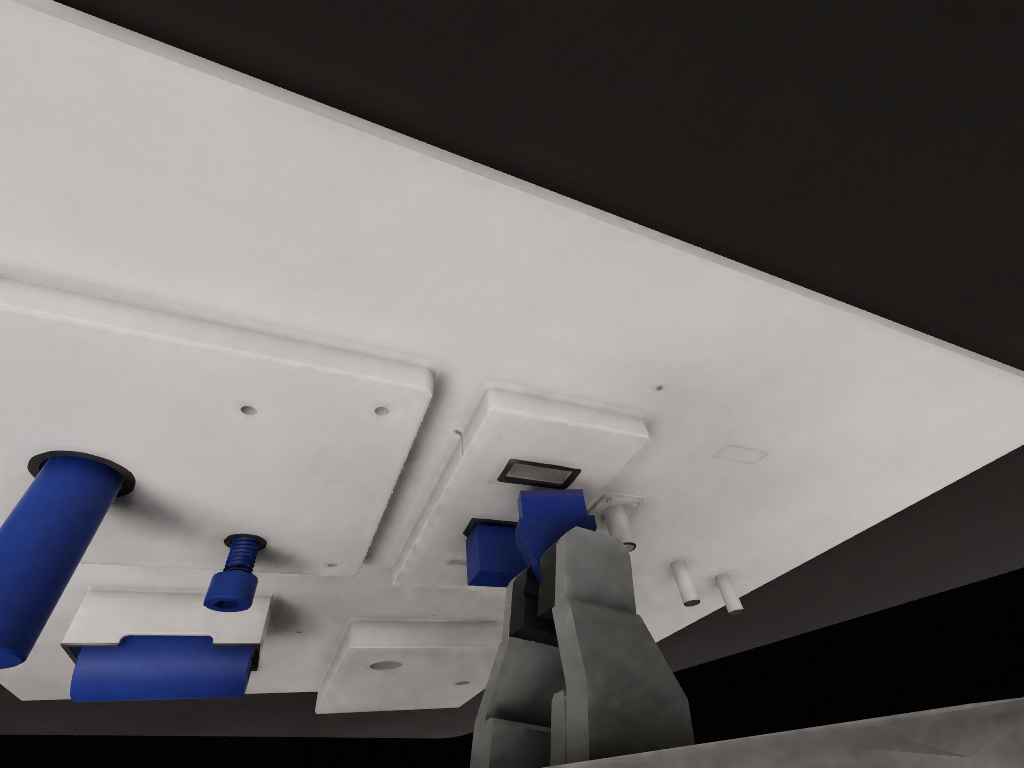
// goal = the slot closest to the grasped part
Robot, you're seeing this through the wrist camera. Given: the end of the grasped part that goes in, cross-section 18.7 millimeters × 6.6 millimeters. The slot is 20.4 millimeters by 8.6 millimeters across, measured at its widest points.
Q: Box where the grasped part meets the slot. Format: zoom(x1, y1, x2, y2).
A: zoom(440, 400, 610, 570)
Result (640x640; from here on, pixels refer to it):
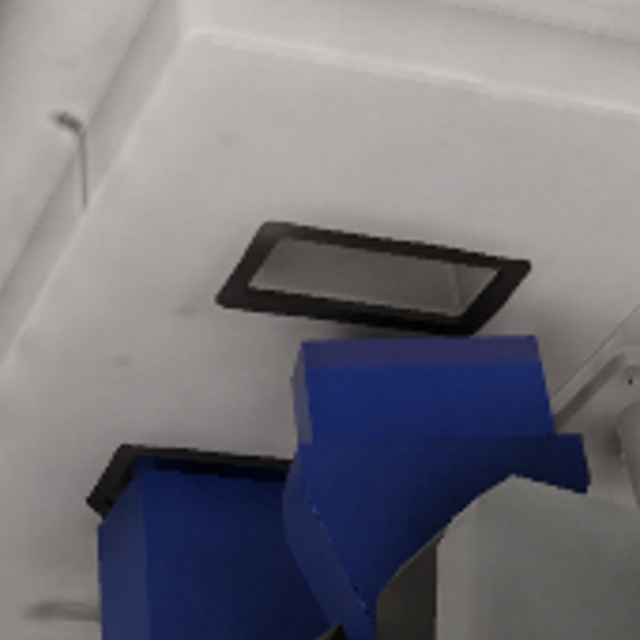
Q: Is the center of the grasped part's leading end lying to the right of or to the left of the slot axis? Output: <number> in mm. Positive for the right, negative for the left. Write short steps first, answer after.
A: Leading end at [412, 358], slot at [375, 283]
Gap along the axis ≈ 6.7 mm
Pushed straight in, it lands at [399, 286]
Its miss has a component of 22.7 px to the right
Scale that way ≈ 12.26 px/mm
Offset = 22.7 / 12.26 = 1.9 mm
Answer: 1.9
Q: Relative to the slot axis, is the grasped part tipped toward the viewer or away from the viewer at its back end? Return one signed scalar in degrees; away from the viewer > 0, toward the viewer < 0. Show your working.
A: Leading end at [412, 358]
10 mm back along its center line: [431, 479]
If it were straight, that would be at [434, 475]
The difference has a component of 3.5 px away from the viewer
At about 6.08 px/mm, that's 3.5 / 6.08 = 0.6 mm
Its back end leans asin(0.6 / 10) = 3° that way, so its leading end points toward the viewer
Answer: 3
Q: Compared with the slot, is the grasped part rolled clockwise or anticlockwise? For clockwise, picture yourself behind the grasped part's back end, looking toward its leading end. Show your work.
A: Across its leading end, its midline runs from [296, 361] to [526, 355]
Matched to the slot, that would run from [305, 345] to [515, 370]
So it's rolled about 16° anticlockwise
Answer: Anticlockwise
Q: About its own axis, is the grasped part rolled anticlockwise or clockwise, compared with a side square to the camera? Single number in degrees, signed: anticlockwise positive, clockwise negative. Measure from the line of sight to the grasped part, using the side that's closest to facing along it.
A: -15
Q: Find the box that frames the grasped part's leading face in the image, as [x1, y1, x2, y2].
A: [290, 335, 536, 380]
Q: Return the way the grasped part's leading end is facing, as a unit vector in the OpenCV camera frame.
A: [-0.09, -0.76, 0.64]
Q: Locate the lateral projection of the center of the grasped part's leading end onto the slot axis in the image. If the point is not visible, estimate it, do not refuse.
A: [388, 355]
